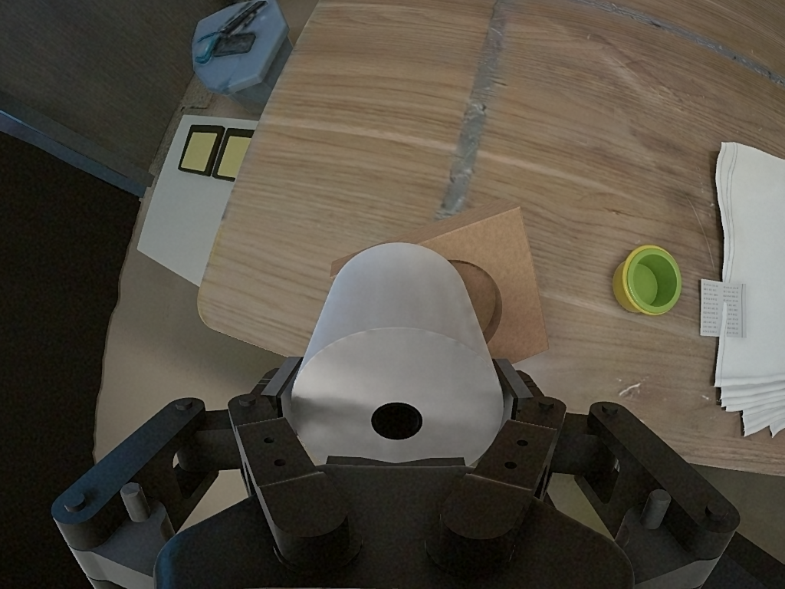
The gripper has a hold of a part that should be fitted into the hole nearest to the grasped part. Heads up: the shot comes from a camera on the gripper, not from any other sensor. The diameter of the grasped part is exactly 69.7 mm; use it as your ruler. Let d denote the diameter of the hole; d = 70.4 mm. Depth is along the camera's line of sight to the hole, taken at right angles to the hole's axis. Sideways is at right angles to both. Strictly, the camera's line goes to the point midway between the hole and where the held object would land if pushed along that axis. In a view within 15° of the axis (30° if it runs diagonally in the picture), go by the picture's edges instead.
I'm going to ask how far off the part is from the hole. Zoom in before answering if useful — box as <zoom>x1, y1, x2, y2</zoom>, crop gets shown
<zoom>230, 70, 590, 430</zoom>
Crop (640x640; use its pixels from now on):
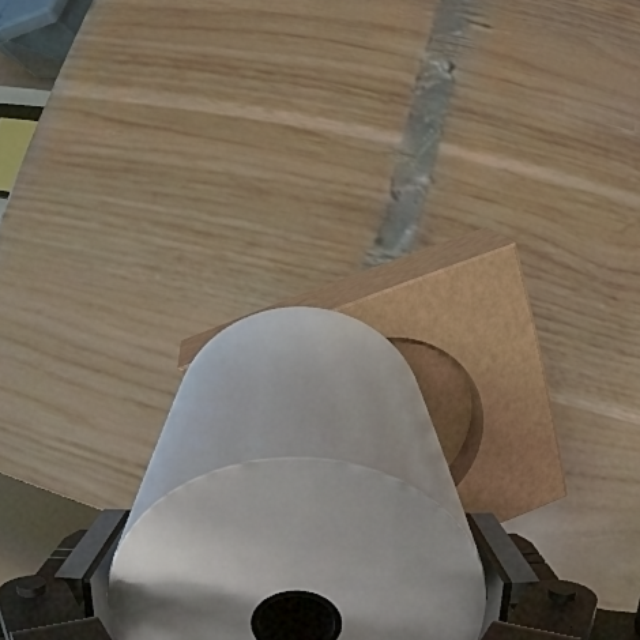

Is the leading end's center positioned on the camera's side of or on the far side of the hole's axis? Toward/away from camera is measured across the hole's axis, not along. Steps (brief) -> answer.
Leading end at (299, 426), hole at (383, 437)
Gap along the axis ≈ 28.0 mm
Pushed straight in, it lands at (289, 387)
Its miss has a component of 80.6 px towards the camera
Scale that way ≈ 2.76 px/mm
Offset = 80.6 / 2.76 = 29.2 mm
Answer: camera's side
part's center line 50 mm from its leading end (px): (297, 529)
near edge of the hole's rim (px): (351, 344)
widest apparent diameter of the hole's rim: 210 px
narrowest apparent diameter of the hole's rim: 181 px
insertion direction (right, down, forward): [-0.10, -0.41, 0.91]
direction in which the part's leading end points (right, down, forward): [0.02, -0.41, 0.91]
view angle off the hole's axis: 30 degrees
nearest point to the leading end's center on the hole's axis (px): (404, 480)
